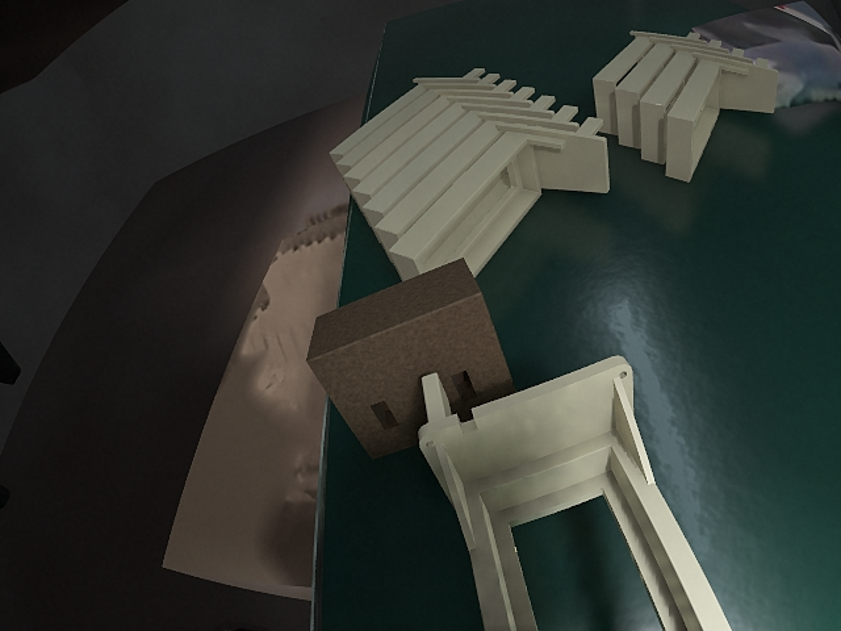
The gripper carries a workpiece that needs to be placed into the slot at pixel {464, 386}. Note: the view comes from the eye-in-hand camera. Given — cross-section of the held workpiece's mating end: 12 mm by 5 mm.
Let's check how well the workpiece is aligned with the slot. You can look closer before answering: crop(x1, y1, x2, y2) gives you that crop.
crop(360, 270, 550, 460)
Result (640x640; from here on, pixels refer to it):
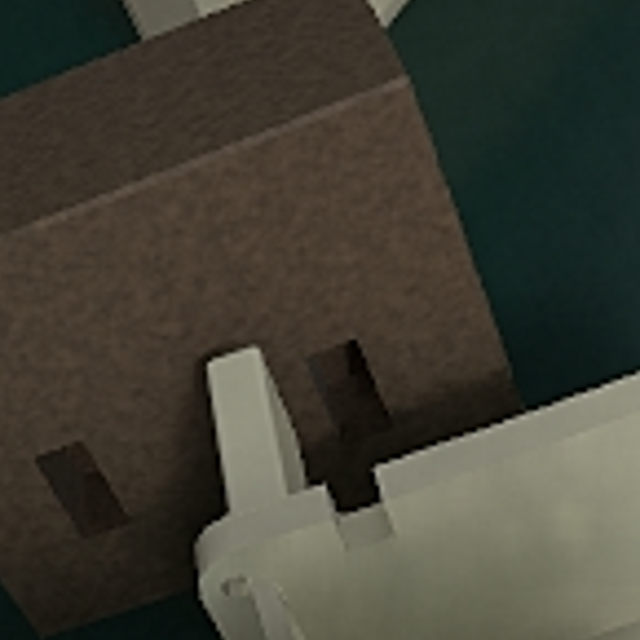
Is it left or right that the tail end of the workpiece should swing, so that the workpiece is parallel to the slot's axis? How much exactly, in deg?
right, 1°
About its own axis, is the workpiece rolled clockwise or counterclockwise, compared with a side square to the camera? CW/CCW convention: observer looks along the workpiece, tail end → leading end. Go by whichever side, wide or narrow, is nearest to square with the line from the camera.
counterclockwise
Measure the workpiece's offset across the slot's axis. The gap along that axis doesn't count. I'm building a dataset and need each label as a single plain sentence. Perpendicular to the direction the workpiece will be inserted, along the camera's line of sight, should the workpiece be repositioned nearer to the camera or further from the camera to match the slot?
It should be repositioned further from the camera.
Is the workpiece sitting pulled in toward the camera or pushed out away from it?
Pulled in toward the camera, 10.2 mm.
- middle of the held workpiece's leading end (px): [251, 398]
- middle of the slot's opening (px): [349, 393]
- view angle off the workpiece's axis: 40°
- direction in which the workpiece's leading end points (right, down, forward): [-0.09, -0.50, 0.86]
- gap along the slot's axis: 9.9 mm
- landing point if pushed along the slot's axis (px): [239, 336]
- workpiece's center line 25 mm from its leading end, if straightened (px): [290, 591]
